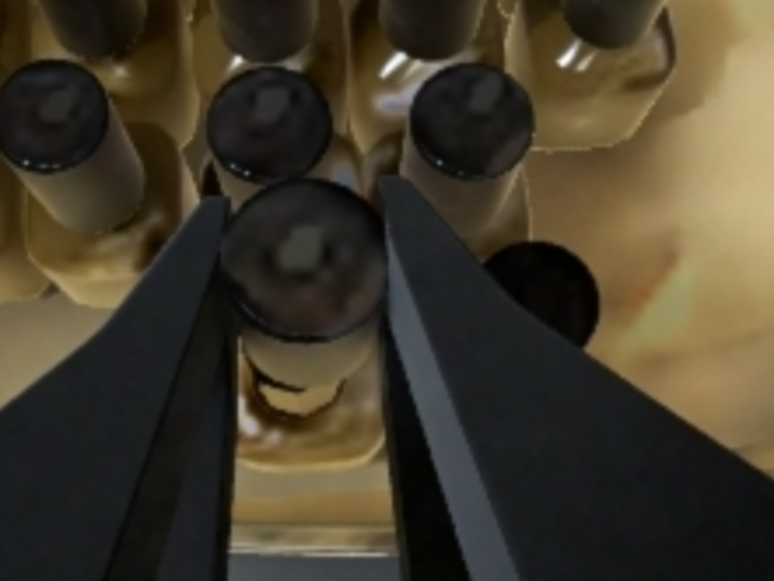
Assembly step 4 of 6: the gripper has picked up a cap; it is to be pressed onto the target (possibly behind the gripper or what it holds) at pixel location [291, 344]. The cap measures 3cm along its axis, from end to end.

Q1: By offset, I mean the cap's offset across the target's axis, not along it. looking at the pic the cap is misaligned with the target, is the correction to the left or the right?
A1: to the left
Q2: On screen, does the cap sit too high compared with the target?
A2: Yes
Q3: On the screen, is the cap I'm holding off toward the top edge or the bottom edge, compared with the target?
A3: top
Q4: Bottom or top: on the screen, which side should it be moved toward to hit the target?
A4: bottom
